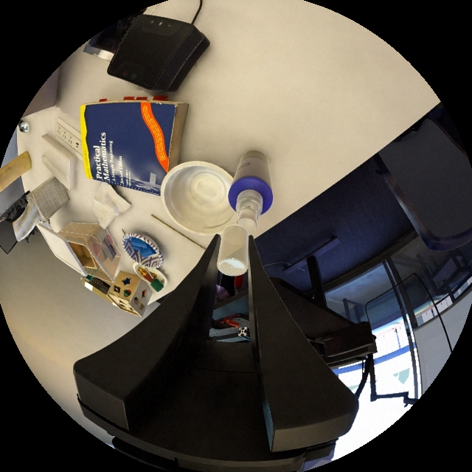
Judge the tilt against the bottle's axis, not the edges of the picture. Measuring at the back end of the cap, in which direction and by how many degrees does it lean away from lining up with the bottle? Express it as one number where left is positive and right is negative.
-3°
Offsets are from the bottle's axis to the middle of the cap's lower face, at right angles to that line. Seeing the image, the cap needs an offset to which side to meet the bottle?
The right
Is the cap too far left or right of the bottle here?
left
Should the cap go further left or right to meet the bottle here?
right
